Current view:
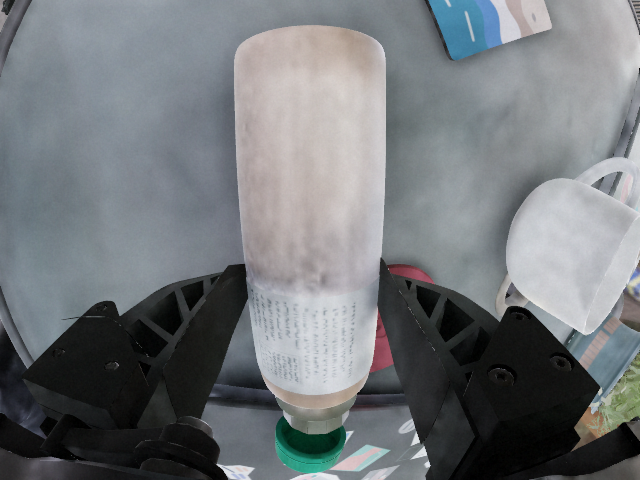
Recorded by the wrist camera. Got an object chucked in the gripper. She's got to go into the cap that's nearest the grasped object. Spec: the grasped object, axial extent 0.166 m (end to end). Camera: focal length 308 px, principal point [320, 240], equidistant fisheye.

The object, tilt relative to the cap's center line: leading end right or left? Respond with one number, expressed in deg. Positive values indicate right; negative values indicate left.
+8
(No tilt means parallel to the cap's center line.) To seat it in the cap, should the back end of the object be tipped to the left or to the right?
right
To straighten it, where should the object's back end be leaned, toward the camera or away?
It should be leaned away from the camera.
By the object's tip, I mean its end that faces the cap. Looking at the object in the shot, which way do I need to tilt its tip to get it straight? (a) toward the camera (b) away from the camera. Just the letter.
a
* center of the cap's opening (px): [311, 431]
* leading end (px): [316, 409]
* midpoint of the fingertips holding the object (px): [312, 264]
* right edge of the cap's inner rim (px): [340, 436]
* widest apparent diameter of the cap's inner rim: 60 px
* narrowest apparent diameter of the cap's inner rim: 43 px
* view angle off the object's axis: 40°
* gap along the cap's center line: 19.7 mm
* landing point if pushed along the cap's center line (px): [311, 431]
